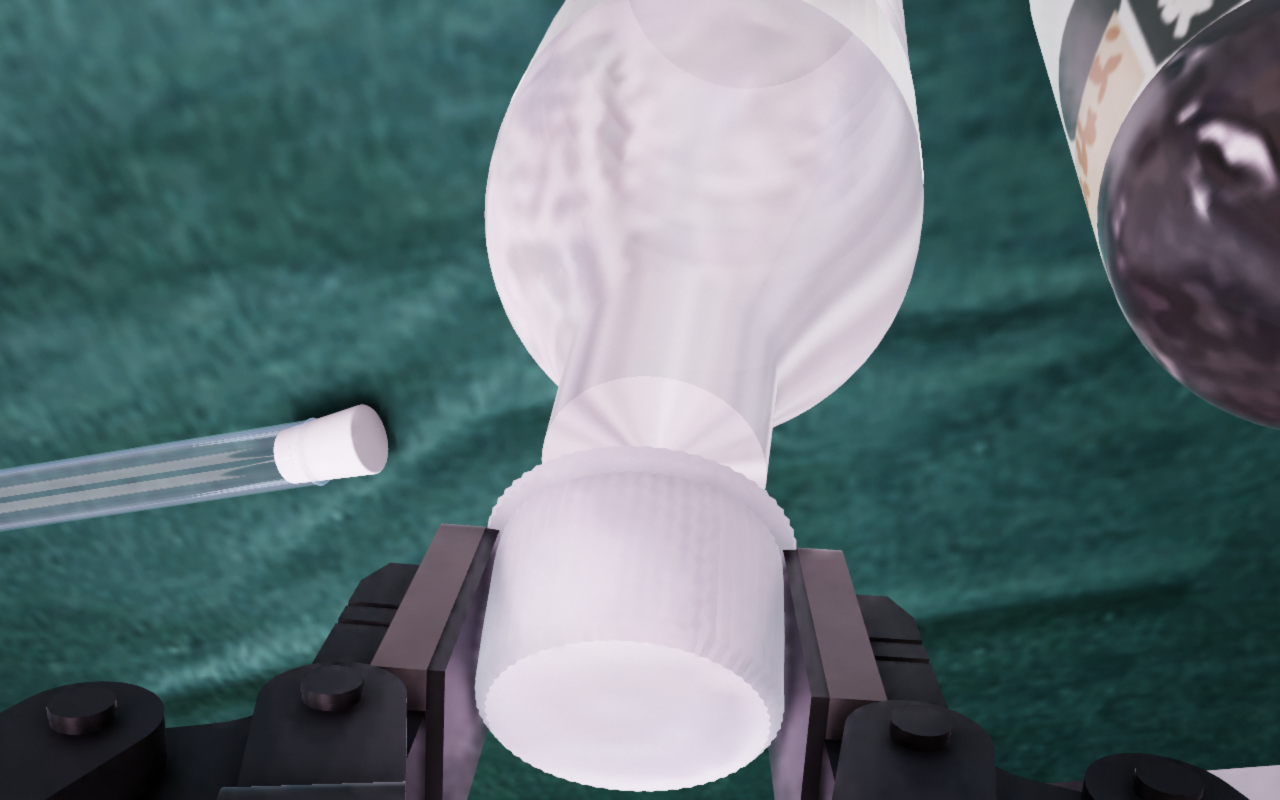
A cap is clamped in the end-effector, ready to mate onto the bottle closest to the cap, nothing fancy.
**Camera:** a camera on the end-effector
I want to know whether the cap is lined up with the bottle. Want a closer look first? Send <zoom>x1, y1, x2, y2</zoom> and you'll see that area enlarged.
<zoom>380, 270, 870, 760</zoom>
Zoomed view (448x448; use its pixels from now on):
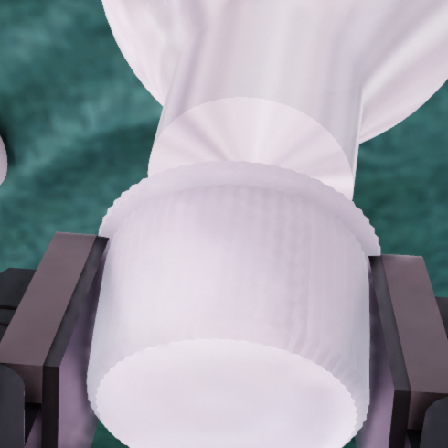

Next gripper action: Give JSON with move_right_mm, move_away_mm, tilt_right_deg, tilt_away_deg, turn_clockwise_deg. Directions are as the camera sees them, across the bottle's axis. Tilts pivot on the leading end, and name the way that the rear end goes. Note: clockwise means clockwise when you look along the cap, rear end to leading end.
{"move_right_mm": -0.2, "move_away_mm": -4.6, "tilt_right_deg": -5, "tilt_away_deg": -11, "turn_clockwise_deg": 0}

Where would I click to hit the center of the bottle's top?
(249, 185)

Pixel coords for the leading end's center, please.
(238, 254)

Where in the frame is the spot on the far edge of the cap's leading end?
(221, 333)

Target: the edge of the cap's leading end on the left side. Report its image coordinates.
(98, 237)

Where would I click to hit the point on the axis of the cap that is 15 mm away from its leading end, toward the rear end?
(230, 358)

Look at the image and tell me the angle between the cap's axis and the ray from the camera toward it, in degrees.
53

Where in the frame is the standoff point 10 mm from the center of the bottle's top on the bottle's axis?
(240, 235)

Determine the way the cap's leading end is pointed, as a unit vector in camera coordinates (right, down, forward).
[0.07, -0.72, 0.69]

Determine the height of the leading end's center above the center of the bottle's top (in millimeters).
8

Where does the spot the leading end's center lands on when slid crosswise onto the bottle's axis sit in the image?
(242, 225)

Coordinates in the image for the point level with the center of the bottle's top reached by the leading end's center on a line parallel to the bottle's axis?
(246, 213)
